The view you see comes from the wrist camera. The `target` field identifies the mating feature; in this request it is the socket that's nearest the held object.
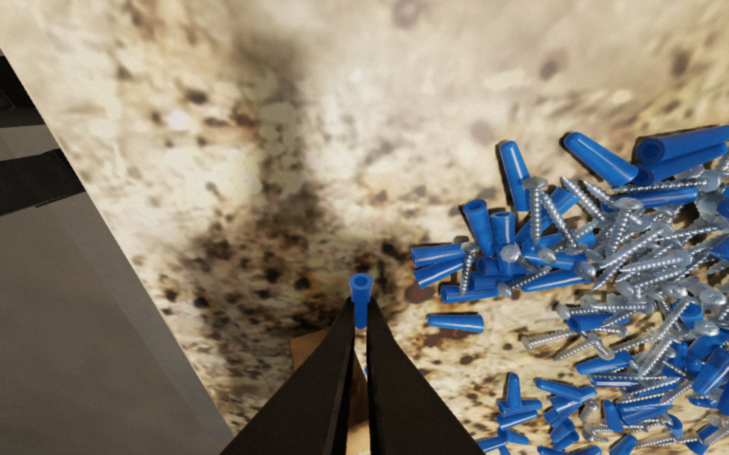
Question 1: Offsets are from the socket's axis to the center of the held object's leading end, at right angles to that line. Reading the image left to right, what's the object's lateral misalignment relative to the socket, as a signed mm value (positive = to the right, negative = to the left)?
+4.4 mm
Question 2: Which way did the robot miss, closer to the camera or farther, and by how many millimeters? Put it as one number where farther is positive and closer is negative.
+14.5 mm
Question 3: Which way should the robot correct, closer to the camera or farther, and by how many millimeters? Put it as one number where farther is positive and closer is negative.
-14.5 mm
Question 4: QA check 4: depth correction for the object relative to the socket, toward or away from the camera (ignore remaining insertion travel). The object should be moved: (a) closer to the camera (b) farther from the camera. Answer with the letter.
a
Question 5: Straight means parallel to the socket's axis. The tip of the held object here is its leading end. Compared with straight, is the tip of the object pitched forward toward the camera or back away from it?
The tip is pitched back away from the camera.
